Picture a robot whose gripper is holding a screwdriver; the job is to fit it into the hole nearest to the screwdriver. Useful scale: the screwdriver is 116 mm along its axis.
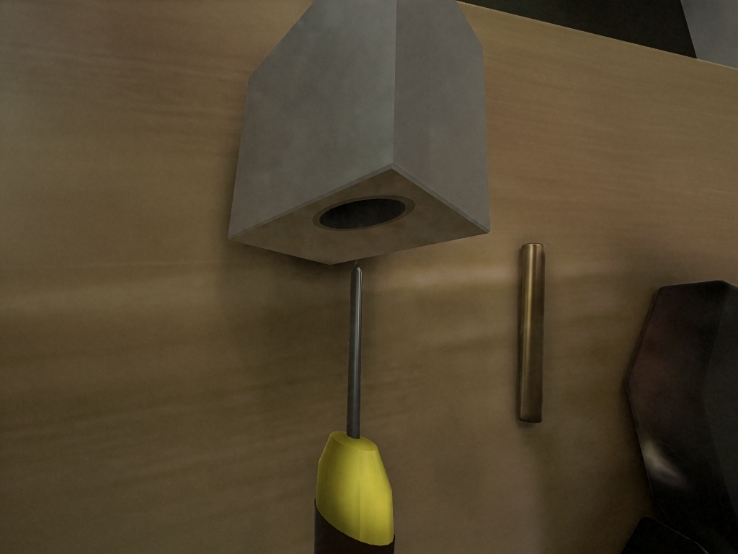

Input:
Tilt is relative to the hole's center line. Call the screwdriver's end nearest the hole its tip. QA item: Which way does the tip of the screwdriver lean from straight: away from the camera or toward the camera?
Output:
The tip leans 3° away from the camera.
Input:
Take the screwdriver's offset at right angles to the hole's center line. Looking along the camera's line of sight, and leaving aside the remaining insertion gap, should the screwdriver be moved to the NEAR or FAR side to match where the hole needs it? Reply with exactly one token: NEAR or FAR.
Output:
FAR
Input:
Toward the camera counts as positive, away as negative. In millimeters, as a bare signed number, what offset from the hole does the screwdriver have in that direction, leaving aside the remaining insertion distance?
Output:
2.3
